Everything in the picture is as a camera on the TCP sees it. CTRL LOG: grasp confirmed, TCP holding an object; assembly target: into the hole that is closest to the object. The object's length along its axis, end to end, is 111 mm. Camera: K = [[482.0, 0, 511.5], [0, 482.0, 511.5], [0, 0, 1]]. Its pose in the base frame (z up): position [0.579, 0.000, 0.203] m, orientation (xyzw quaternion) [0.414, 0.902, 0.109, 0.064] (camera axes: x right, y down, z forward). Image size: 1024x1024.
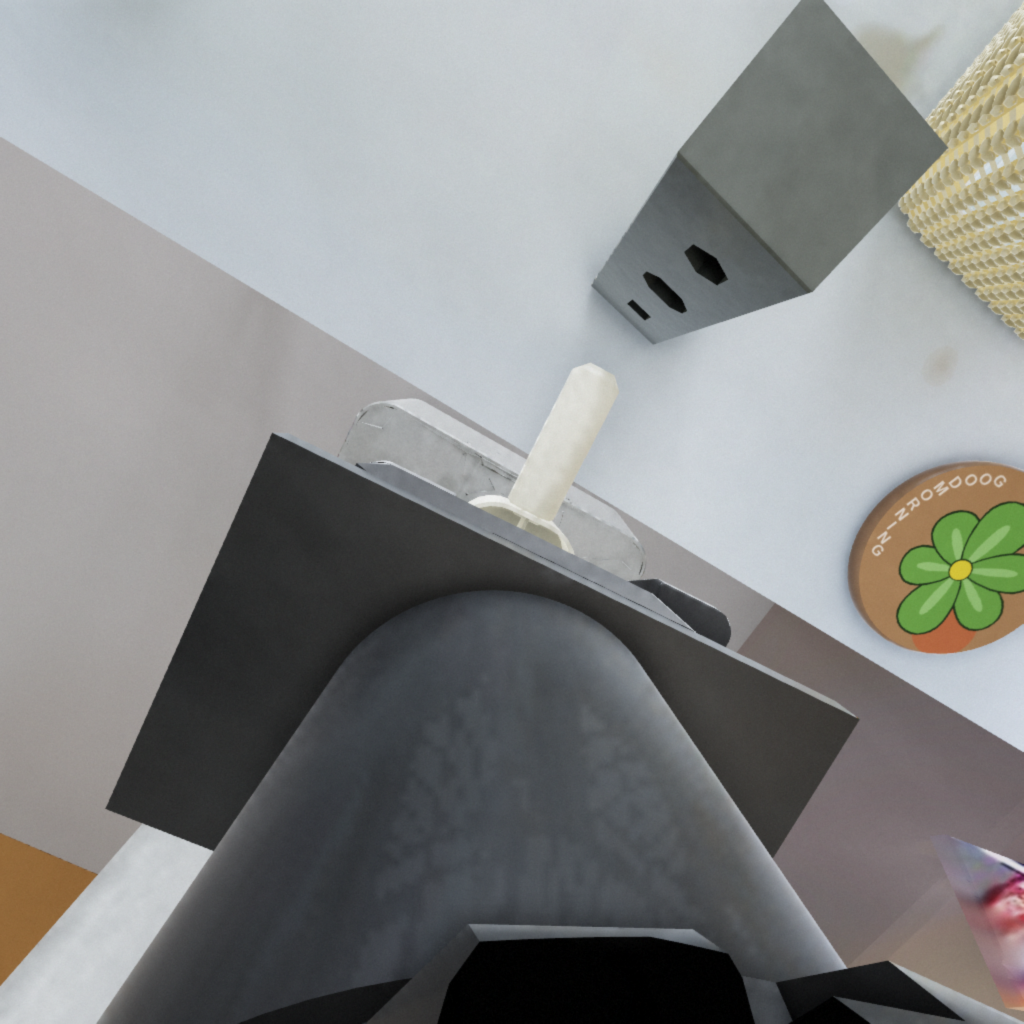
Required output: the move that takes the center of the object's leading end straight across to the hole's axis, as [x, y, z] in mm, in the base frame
[0.0, -0.7, -0.1]
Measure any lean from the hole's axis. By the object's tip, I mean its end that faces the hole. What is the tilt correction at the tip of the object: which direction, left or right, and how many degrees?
Right, 14°
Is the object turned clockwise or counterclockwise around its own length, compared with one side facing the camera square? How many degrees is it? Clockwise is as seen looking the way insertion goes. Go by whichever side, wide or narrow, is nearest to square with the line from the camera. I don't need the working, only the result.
clockwise, 8 degrees
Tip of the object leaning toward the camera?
No
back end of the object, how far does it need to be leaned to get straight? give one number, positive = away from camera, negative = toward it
+7°
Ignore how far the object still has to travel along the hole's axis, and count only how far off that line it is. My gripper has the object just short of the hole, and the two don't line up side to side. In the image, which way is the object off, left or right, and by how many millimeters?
Right, 0.7 mm
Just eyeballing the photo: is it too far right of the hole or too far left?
It's too far right.
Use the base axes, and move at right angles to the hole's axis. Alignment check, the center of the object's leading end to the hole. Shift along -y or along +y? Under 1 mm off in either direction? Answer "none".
none
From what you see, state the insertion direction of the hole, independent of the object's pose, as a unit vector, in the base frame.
[-1.00, 0.00, 0.00]
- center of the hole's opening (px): (664, 292)
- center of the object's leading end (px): (600, 370)
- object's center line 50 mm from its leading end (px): (533, 503)
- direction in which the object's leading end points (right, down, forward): [0.45, -0.89, -0.10]
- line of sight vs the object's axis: 77 degrees
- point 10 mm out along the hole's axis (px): (642, 318)
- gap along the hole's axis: 30.7 mm
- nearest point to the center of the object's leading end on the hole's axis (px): (599, 368)
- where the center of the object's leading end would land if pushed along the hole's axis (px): (666, 294)
